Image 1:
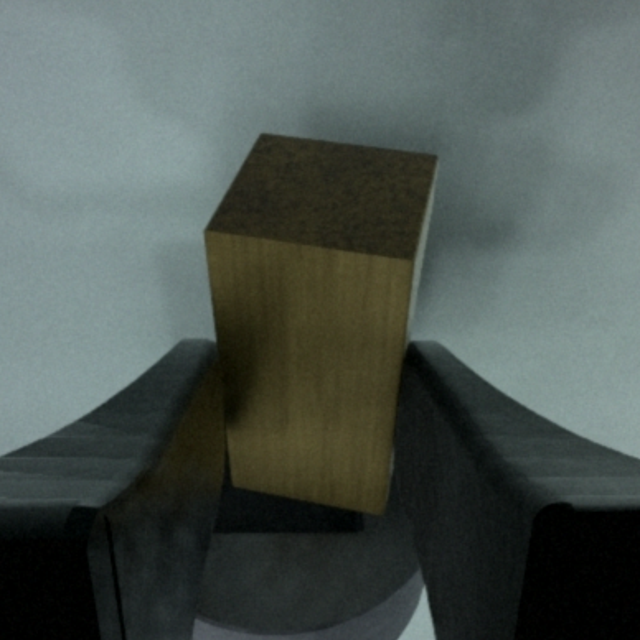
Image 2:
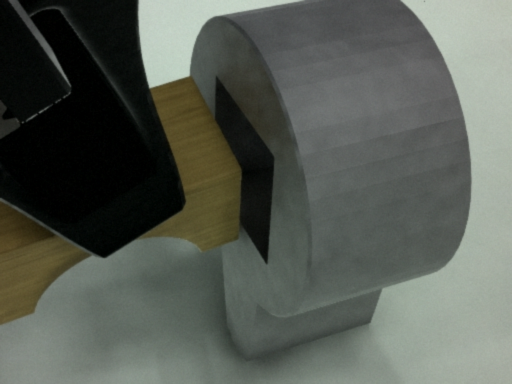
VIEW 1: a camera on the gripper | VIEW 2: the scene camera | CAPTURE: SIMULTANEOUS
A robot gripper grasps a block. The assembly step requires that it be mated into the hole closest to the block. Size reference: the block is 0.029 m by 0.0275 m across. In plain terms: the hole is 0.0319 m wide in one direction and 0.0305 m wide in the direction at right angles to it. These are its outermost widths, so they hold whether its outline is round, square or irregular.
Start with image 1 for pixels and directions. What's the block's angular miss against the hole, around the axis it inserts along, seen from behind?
14.1 degrees clockwise
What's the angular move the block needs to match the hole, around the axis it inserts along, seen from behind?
14.1 degrees counterclockwise
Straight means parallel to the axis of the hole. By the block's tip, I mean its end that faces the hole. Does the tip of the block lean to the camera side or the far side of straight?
It leans to the camera side, by 6.5°.
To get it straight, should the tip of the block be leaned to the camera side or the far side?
Lean it 6.5° to the far side.
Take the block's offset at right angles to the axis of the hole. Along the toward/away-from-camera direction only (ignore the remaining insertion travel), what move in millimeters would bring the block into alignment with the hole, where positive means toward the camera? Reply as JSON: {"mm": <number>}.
{"mm": 2}
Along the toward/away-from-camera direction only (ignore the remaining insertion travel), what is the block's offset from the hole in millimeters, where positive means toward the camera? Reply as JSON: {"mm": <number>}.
{"mm": -2}
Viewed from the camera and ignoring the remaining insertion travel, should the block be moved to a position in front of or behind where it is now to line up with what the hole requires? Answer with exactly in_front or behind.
in_front
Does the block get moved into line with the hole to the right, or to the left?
left
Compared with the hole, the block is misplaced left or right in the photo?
Right
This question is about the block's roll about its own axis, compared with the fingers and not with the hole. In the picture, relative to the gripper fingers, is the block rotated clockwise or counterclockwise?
It's rotated clockwise.
